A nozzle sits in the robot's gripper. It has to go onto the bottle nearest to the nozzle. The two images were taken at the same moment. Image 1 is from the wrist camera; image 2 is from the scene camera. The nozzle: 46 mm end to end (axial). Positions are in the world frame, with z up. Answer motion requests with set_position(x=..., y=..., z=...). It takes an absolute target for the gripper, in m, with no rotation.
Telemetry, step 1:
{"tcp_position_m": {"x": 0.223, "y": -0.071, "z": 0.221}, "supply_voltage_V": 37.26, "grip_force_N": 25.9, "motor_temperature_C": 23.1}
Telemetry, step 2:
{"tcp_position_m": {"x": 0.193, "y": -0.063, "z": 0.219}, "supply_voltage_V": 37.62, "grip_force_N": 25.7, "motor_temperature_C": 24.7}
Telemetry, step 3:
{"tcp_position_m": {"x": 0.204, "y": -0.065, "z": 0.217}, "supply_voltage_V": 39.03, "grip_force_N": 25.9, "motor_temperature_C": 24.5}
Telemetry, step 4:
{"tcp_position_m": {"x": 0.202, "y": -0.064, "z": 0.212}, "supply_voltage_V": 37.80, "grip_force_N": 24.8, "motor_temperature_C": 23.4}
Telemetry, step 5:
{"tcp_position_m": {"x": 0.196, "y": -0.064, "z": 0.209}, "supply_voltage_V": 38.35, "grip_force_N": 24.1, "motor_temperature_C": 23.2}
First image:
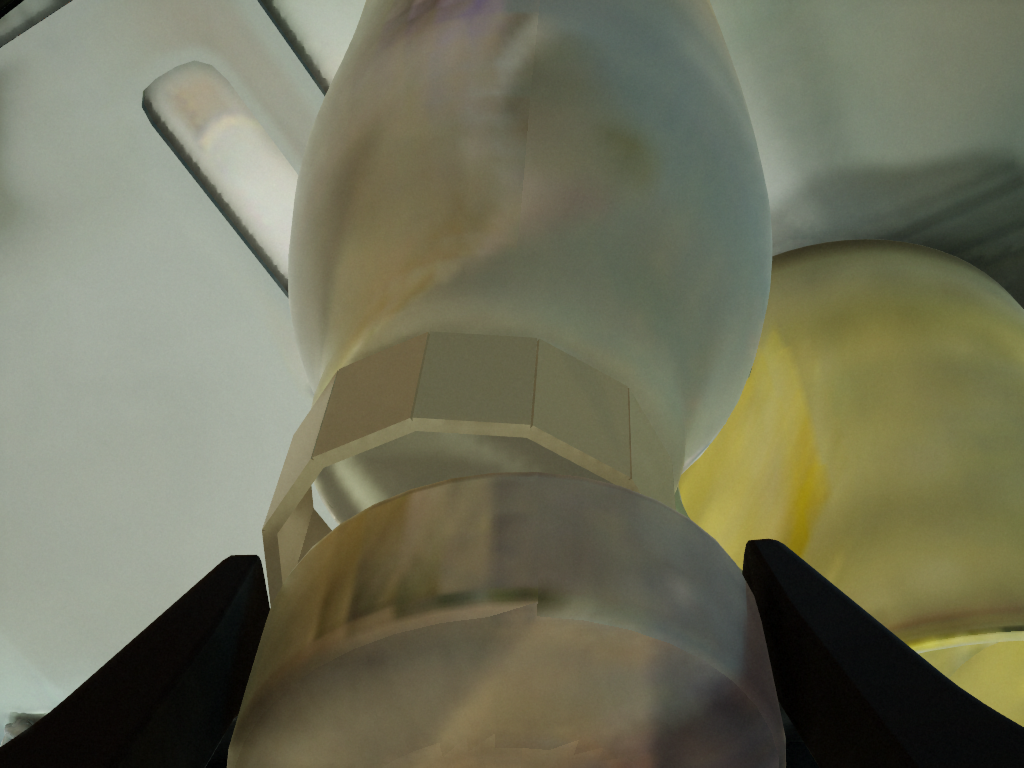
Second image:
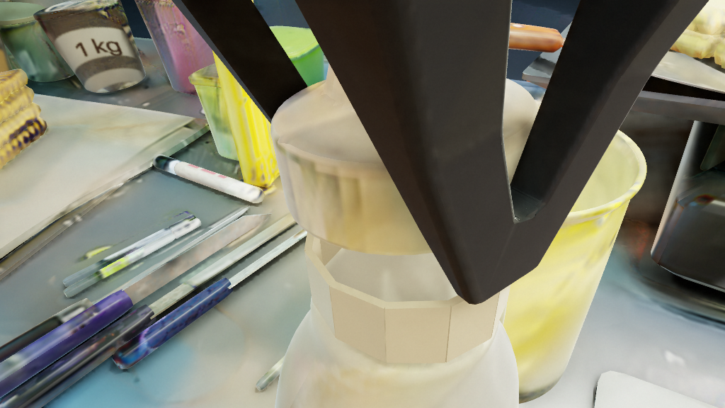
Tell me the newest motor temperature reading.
23.2 C
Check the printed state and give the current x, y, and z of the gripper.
{"x": 0.196, "y": -0.064, "z": 0.209}
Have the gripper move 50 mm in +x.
set_position(x=0.246, y=-0.064, z=0.209)
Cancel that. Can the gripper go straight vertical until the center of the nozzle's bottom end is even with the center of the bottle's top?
set_position(x=0.196, y=-0.064, z=0.202)
